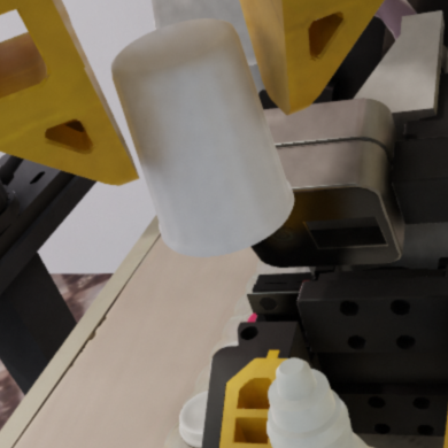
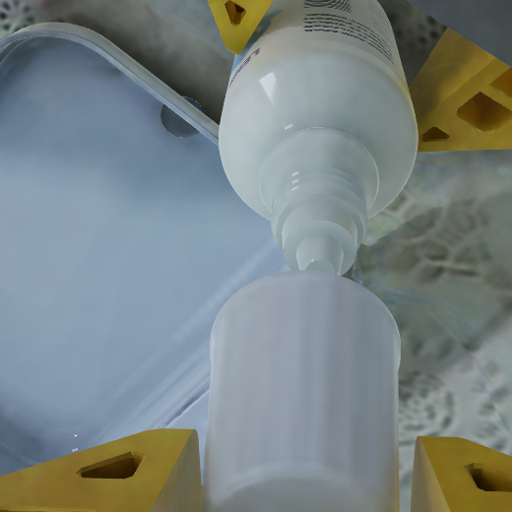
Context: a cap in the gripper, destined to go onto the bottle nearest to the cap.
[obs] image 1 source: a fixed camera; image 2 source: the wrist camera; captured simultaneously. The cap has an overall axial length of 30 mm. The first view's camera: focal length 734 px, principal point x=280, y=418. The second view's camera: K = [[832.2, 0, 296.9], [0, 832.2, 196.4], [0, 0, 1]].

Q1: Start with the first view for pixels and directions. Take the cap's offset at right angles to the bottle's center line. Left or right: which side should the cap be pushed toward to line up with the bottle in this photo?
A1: right
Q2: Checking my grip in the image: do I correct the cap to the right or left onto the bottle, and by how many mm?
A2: Right, 2.9 mm
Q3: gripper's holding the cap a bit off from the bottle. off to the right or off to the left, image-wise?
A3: to the left
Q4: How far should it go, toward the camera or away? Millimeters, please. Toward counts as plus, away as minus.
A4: +8.7 mm
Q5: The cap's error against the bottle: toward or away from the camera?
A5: Away
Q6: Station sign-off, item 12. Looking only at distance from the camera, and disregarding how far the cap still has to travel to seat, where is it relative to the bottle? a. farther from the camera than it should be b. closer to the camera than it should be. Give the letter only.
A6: a
